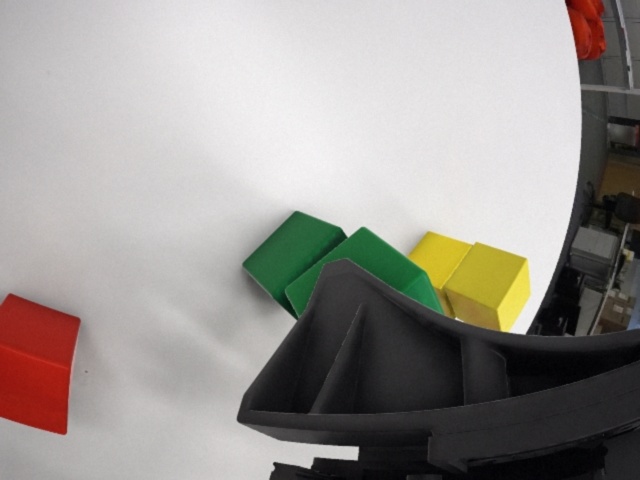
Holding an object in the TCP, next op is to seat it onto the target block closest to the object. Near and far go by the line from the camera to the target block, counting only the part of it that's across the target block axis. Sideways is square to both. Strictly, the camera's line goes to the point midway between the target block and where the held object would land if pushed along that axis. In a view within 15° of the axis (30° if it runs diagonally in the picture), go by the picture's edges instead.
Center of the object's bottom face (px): (346, 286)
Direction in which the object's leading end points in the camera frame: [-0.38, -0.39, 0.84]
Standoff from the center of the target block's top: 6.5 mm
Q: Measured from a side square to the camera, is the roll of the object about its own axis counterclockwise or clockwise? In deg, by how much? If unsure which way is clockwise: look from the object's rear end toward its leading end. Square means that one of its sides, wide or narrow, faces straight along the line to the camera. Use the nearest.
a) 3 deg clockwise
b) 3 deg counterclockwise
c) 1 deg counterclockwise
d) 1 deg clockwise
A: a
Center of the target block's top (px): (332, 290)
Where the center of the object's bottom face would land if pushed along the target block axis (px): (339, 282)
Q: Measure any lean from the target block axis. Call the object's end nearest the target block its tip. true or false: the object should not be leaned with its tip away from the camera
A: true
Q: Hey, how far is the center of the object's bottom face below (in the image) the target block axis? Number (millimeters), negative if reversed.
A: -5.5
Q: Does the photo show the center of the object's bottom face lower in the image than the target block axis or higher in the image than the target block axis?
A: Higher
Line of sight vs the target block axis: 42 deg
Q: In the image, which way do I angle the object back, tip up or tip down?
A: Tip down
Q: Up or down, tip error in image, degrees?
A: Up 11°
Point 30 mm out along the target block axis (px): (368, 314)
